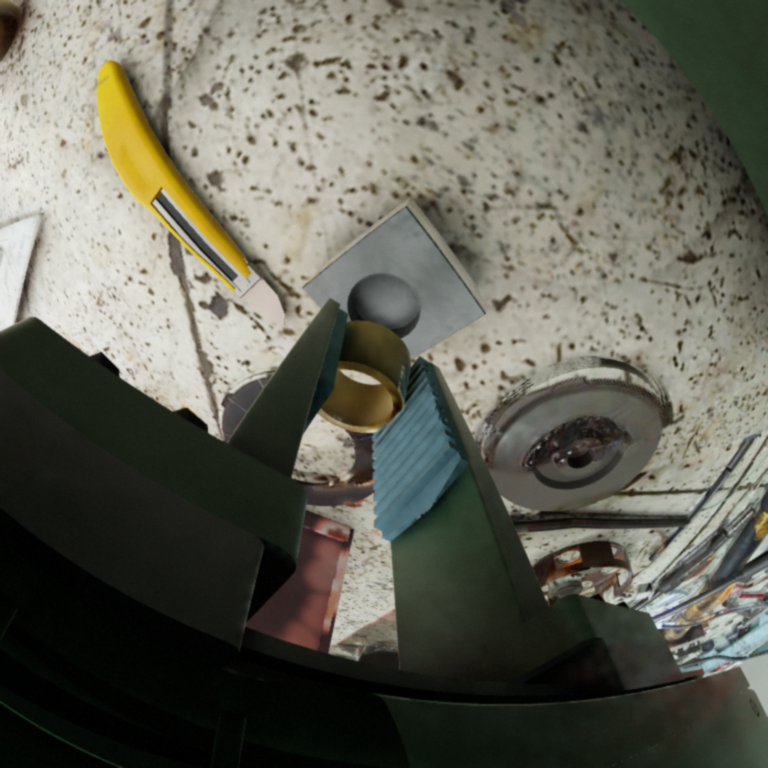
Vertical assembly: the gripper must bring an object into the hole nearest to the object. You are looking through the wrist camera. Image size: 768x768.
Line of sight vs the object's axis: 41°
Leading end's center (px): [366, 358]
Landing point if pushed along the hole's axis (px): [381, 308]
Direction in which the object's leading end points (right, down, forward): [0.17, -0.68, 0.71]
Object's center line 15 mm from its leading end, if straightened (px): [357, 387]
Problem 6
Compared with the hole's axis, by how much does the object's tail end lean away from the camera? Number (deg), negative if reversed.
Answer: 10
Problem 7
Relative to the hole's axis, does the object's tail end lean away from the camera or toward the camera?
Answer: Away
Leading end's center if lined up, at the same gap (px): [368, 357]
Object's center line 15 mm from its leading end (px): [354, 394]
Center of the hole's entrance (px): [383, 308]
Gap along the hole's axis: 36.6 mm
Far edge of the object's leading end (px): [357, 388]
